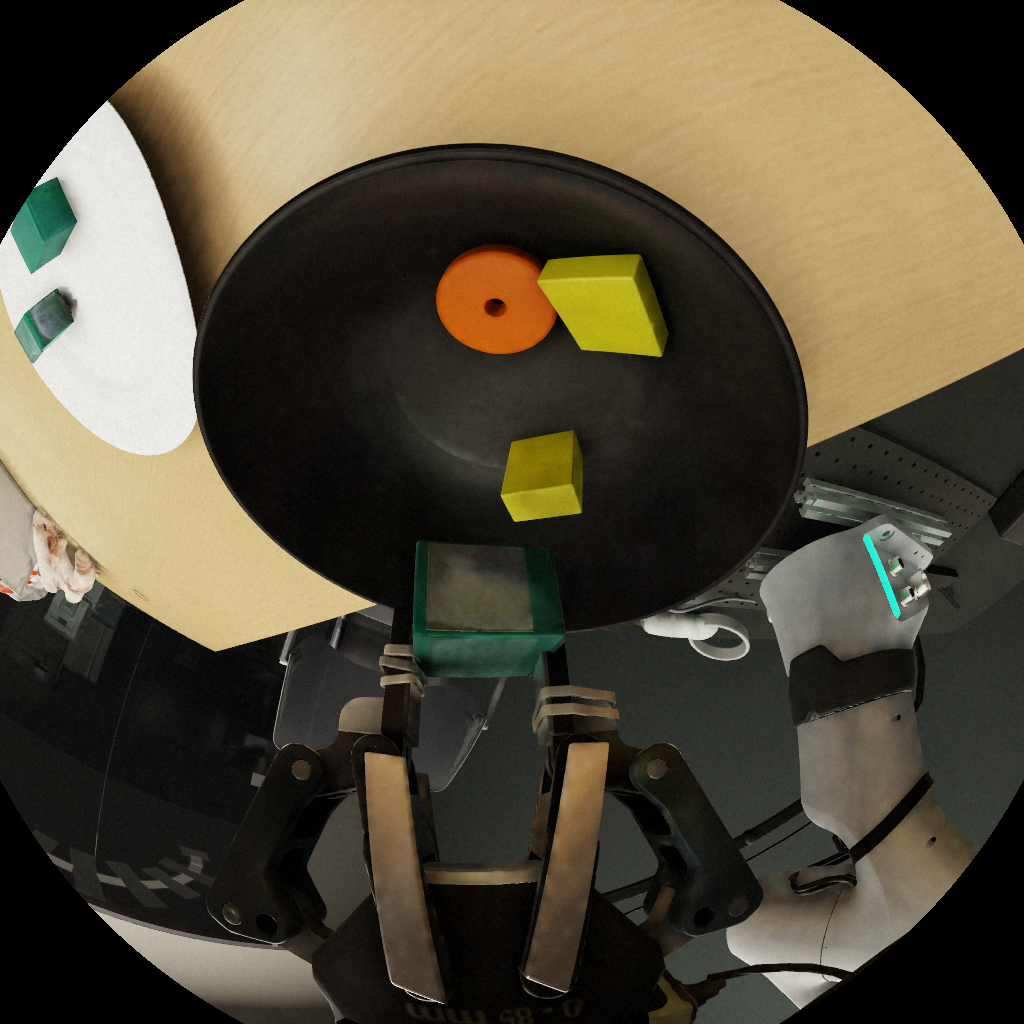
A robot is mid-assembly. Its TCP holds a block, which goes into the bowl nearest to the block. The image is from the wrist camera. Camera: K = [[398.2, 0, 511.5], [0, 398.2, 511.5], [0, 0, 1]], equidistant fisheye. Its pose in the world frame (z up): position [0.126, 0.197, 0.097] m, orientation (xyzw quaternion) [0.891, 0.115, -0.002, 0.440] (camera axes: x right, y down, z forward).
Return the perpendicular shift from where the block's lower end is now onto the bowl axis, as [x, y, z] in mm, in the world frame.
[-4.3, 23.6, 0.0]

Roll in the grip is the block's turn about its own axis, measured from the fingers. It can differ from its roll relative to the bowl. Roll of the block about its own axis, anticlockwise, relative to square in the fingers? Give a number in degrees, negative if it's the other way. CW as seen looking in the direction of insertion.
-8

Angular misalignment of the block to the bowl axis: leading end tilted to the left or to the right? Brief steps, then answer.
Leading end at (476, 576)
20 mm back along its center line: (479, 637)
If it were straight, that would be at (466, 637)
The difference has a component of 12.6 px to the right
At about 3.49 px/mm, that's 12.6 / 3.49 = 3.6 mm
Its back end leans asin(3.6 / 20) = 10° that way, so its leading end points to the left
=> left

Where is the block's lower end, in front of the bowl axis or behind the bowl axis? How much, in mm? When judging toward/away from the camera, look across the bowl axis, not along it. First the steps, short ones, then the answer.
Leading end at (476, 576), bowl at (475, 515)
Gap along the axis ≈ 5.7 mm
Pushed straight in, it lands at (479, 561)
Its miss has a component of 44.2 px away from the viewer
Scale that way ≈ 1.86 px/mm
Offset = 44.2 / 1.86 = 23.8 mm
=> behind, 23.8 mm

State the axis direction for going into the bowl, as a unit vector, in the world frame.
[0.00, 0.00, -1.00]

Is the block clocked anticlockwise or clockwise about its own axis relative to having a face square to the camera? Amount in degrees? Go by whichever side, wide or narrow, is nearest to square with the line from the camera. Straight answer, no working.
clockwise, 9°

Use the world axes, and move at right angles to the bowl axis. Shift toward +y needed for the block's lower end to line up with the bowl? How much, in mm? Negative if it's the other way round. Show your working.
Move to the right ≈ -3.4 mm, along [1.00, 0.03, 0.00]
Move away from the viewer ≈ -23.8 mm, along [0.03, -1.00, 0.00]
y: -3.4 × 0.03 + -23.8 × -1.0 = 23.7 mm
=> 23.7

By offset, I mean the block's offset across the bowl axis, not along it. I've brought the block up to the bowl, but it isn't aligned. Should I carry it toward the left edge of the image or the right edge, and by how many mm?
The left edge, 3.4 mm

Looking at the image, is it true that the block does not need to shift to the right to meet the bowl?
Yes
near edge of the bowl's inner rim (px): (543, 167)
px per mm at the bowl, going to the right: 3.7
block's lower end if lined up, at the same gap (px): (472, 532)
